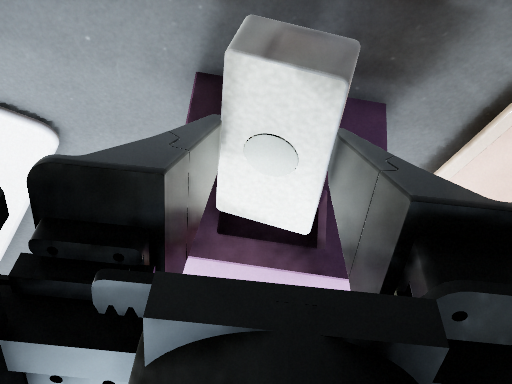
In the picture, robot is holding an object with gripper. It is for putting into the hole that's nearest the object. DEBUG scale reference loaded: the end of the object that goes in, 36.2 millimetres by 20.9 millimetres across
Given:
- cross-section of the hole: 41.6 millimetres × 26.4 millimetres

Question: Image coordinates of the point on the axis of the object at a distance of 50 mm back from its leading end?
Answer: (286, 100)

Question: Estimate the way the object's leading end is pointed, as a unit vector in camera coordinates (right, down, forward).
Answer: [-0.09, 0.66, 0.74]

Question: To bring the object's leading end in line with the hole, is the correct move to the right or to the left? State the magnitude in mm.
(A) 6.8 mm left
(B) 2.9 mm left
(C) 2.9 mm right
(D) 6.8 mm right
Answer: C

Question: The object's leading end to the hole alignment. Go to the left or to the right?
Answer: right

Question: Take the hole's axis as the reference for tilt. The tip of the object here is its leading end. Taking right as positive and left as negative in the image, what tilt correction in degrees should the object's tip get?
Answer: -6.0°

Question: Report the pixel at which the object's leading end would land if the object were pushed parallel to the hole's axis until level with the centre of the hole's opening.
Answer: (266, 209)

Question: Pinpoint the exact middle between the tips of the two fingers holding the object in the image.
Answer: (281, 131)

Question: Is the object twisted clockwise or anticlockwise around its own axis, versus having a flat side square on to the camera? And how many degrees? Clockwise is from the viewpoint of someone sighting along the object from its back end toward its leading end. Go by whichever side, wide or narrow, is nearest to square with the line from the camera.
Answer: clockwise, 8.2°

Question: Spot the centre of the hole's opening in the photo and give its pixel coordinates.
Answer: (274, 211)

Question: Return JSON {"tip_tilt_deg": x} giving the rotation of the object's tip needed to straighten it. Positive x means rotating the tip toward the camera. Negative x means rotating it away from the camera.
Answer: {"tip_tilt_deg": -10.6}

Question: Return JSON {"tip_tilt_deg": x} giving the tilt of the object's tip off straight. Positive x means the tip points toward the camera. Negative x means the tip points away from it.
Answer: {"tip_tilt_deg": 10.6}

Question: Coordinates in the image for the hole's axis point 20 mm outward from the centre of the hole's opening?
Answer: (283, 185)

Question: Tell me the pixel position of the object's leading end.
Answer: (268, 203)

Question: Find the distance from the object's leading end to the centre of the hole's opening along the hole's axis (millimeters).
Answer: 4.8 mm

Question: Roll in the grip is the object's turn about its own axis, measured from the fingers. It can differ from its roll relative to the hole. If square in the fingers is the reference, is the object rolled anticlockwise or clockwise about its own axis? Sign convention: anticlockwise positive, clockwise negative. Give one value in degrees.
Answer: -12.7

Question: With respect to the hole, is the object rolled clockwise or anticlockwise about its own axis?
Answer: clockwise

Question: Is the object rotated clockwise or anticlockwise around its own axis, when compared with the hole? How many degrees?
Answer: clockwise, 12.2°

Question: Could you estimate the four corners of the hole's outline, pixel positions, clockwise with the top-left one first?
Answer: (225, 174), (327, 190), (325, 249), (216, 233)
